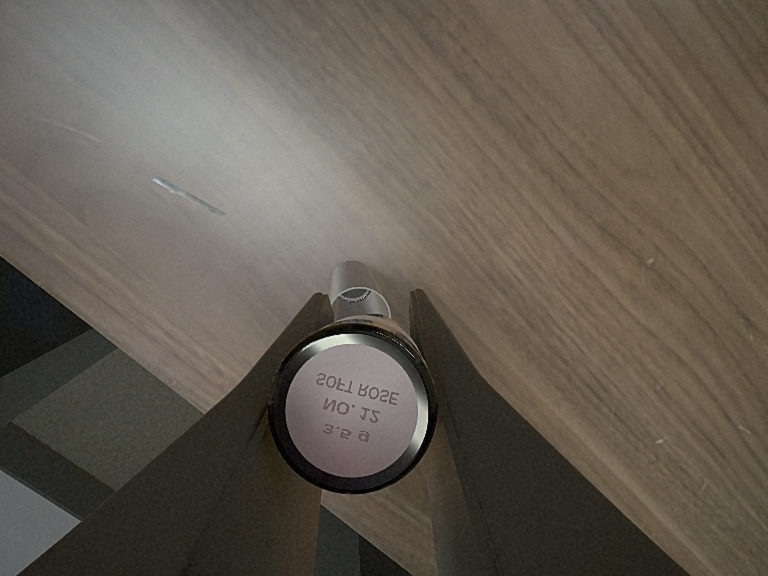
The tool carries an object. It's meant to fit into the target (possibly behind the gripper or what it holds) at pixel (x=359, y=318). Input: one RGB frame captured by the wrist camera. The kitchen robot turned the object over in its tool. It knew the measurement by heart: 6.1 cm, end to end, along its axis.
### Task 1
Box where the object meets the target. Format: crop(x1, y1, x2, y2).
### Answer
crop(280, 250, 590, 560)
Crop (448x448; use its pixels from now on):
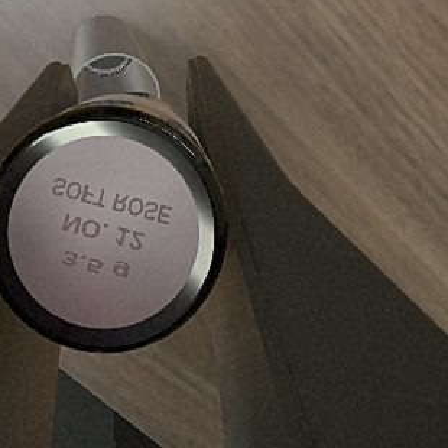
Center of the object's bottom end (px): (135, 138)
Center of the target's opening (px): (114, 98)
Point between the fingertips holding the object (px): (124, 74)
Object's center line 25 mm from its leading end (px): (128, 159)
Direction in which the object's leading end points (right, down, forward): [0.02, 0.02, 1.00]
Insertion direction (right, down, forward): [-0.11, -0.21, 0.97]
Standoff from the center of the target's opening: 0.0207 m
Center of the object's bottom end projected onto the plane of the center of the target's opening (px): (127, 104)

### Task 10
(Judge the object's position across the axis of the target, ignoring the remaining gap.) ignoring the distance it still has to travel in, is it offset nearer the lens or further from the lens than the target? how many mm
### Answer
further from the lens, 1.6 mm

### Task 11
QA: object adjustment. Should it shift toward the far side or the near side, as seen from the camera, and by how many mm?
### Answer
Near side, 1.6 mm

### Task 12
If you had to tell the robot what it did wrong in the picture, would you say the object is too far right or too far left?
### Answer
I'd say it's too far right.

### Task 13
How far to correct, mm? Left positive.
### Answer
2.4 mm

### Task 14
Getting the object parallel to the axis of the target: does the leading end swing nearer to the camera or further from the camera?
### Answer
Nearer

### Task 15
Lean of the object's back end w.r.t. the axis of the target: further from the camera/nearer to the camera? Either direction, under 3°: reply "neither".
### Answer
Nearer

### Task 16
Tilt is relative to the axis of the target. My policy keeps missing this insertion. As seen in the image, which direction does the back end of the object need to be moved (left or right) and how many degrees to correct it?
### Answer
Right, 4 degrees
